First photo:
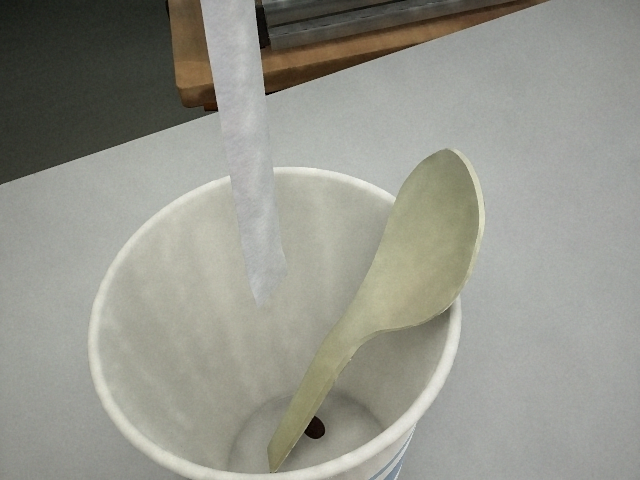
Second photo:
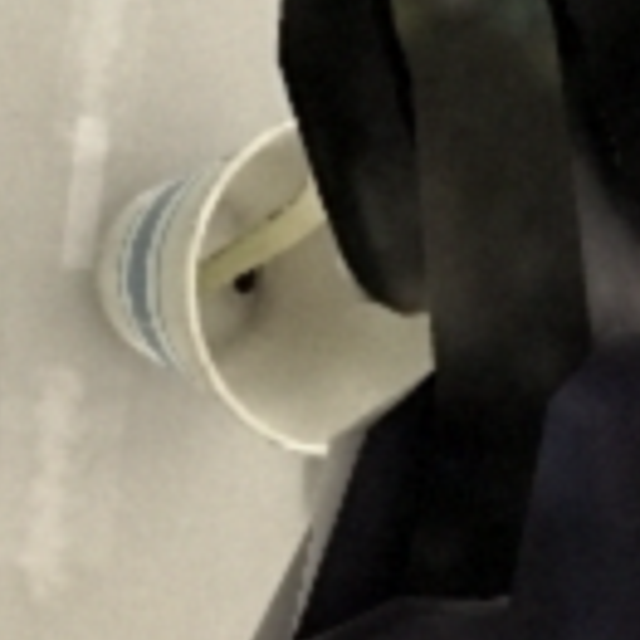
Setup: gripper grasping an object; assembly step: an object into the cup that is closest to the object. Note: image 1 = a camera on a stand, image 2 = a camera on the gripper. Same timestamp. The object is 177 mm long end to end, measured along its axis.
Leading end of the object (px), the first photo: (272, 291)
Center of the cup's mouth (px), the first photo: (271, 299)
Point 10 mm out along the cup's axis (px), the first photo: (265, 274)
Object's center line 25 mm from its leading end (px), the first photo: (262, 220)
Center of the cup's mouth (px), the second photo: (347, 284)
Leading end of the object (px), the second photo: (346, 280)
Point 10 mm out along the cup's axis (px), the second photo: (368, 285)
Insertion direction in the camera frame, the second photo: [-0.57, 0.04, 0.82]
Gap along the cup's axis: 1.2 mm
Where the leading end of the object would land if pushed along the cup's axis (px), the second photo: (344, 280)
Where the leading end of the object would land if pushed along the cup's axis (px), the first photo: (273, 294)

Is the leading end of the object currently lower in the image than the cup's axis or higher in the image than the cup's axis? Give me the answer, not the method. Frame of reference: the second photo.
Higher

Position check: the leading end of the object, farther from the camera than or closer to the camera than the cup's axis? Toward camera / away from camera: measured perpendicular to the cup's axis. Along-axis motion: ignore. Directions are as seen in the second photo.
Closer

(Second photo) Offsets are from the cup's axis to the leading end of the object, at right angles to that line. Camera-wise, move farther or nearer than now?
Farther

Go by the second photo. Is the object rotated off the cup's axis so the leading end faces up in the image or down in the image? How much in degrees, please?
3° down
